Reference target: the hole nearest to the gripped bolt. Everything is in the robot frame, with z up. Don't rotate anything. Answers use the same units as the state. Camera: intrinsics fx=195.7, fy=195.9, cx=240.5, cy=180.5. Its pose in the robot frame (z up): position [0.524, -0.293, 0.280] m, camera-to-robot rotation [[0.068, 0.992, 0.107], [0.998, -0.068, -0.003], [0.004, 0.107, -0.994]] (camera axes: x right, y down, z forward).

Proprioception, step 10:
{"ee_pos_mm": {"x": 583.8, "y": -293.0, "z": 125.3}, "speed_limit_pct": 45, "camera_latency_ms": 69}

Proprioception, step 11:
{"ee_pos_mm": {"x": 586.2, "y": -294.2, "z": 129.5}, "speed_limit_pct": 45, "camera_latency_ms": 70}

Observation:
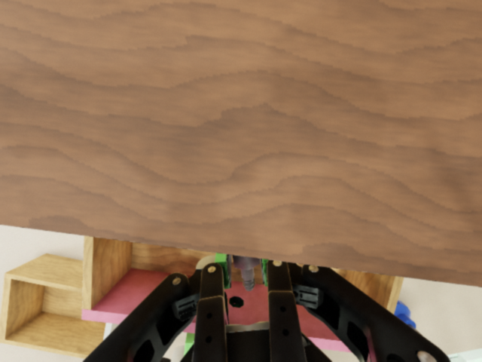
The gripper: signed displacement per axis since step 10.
{"x": 2.4, "y": -1.2, "z": 4.2}
